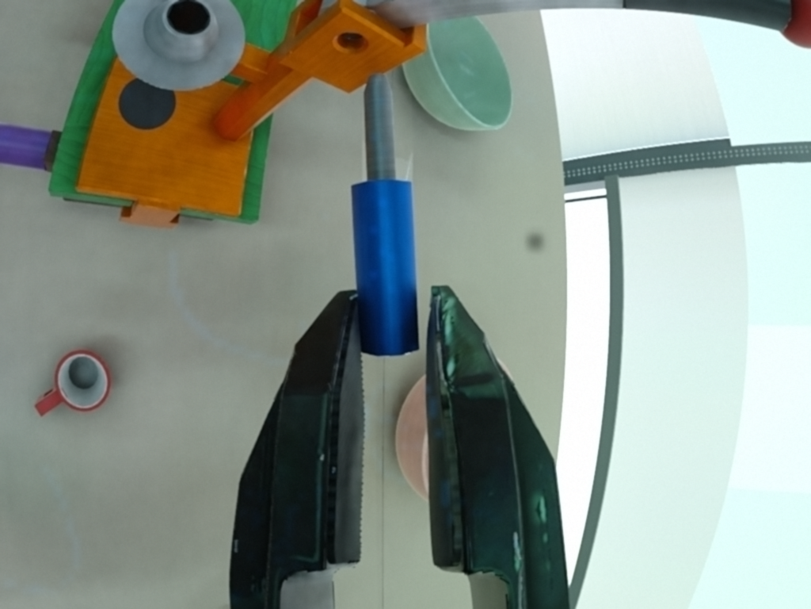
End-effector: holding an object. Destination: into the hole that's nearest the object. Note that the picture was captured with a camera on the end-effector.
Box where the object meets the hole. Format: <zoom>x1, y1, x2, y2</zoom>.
<zoom>230, 0, 490, 260</zoom>
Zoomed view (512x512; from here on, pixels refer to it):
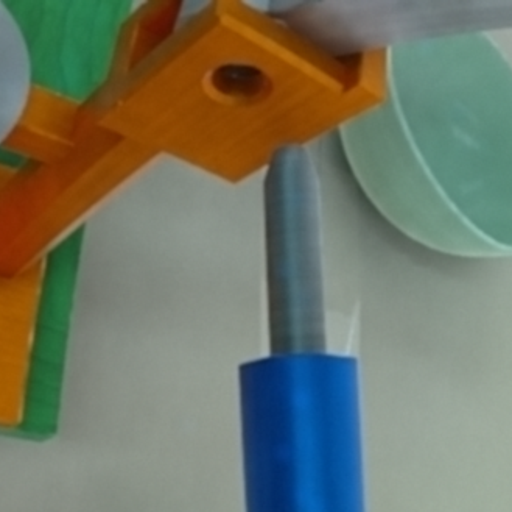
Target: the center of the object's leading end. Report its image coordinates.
[289, 149]
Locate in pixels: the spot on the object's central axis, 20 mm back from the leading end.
[296, 322]
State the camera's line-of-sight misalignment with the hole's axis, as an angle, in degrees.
51.0
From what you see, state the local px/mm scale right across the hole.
8.7
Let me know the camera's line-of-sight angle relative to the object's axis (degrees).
64.8
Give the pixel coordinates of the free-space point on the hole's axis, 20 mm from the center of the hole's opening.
[218, 227]
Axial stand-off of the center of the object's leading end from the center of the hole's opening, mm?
10.1 mm
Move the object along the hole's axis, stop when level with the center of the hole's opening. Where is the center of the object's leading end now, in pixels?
[296, 81]
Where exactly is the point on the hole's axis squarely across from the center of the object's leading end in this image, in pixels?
[228, 152]
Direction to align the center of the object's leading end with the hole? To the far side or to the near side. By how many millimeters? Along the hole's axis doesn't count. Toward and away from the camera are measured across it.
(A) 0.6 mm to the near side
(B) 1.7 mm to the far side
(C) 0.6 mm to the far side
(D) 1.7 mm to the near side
B
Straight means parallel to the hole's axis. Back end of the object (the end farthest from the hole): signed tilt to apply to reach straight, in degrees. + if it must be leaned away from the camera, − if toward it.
-8.9°
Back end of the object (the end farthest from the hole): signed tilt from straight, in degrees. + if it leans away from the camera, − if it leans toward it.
8.9°
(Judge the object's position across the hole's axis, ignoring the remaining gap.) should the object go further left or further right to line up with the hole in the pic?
further left
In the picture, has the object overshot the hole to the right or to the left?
It has overshot to the right.
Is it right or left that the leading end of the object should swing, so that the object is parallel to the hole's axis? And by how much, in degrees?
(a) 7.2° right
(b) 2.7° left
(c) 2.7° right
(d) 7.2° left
a
